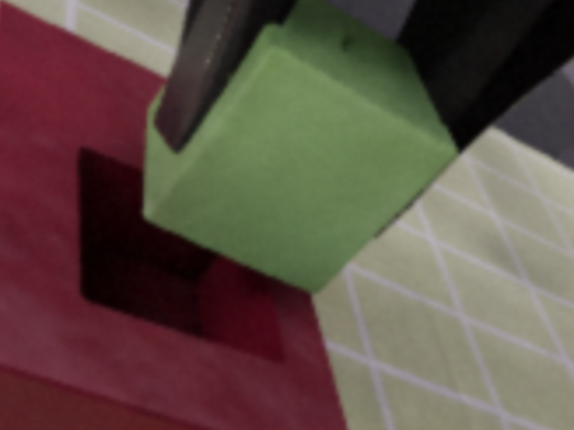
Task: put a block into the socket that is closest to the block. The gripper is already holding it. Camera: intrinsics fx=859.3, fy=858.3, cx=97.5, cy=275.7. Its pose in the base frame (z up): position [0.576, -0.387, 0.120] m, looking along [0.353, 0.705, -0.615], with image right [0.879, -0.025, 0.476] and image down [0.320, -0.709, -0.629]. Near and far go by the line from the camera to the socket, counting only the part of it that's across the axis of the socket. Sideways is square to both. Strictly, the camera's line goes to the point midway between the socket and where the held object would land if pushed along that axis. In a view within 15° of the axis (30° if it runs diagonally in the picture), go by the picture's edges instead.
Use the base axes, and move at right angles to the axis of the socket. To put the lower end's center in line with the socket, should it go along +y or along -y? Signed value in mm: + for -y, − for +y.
14.0
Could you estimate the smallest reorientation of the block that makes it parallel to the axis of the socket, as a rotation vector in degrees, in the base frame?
[0, 0, 0]
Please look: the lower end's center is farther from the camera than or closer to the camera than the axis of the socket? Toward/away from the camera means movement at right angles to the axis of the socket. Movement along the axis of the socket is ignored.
Farther
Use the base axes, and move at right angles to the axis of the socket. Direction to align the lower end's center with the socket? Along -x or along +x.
-x
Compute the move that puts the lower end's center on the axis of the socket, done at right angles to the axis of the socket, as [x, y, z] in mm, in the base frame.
[-9.1, -14.0, 0.0]
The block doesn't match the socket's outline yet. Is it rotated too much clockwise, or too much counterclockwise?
It's rotated too much clockwise.
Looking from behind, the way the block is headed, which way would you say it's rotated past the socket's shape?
Clockwise.
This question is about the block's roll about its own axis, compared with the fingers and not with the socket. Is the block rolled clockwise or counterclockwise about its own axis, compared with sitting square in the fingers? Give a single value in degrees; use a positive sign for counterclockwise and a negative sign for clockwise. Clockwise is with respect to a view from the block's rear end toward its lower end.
-1
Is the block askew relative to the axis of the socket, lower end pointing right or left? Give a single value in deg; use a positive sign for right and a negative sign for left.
0
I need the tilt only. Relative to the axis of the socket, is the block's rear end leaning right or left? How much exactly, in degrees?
0°
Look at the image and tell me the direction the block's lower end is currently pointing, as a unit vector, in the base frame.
[0.00, 0.00, -1.00]
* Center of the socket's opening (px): (179, 252)
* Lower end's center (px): (229, 198)
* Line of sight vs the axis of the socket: 57°
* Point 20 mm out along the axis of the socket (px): (248, 169)
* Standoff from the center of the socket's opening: 4.8 mm
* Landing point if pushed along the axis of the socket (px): (214, 216)
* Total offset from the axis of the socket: 16.7 mm
